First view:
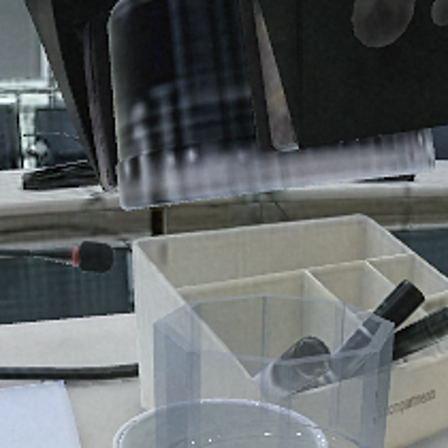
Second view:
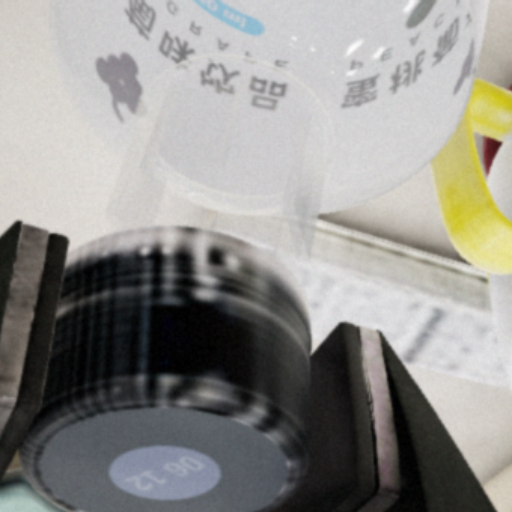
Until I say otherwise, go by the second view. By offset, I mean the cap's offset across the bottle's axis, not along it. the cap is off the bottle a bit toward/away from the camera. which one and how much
toward, 1.6 mm
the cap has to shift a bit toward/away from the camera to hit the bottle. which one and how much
away, 1.6 mm
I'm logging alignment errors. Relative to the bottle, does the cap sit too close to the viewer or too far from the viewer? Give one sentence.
It sits too close to the viewer.
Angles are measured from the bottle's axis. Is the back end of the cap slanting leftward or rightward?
It slants rightward.
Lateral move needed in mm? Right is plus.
1.5 mm
